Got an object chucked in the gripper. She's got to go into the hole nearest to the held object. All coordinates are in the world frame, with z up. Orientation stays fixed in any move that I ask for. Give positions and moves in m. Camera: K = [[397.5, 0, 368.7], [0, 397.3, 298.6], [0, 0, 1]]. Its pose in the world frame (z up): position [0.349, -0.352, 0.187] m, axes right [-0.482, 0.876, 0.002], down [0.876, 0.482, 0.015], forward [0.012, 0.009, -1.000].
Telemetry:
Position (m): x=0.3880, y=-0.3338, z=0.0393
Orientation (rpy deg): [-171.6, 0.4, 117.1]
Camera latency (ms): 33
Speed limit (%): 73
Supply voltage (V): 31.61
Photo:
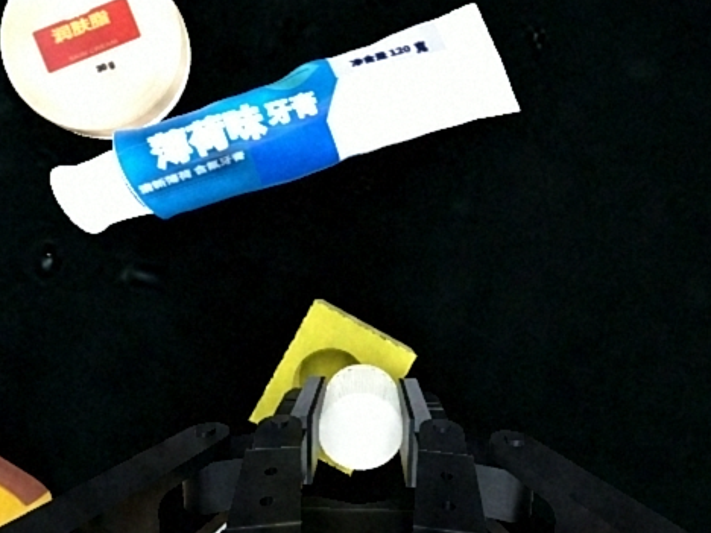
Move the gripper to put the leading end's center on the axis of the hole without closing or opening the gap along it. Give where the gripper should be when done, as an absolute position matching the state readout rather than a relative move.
x=0.3910, y=-0.3470, z=0.0393
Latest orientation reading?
[-171.6, 0.4, 117.1]
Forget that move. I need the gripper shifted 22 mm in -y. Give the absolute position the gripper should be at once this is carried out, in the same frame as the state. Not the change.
x=0.3880, y=-0.3558, z=0.0393
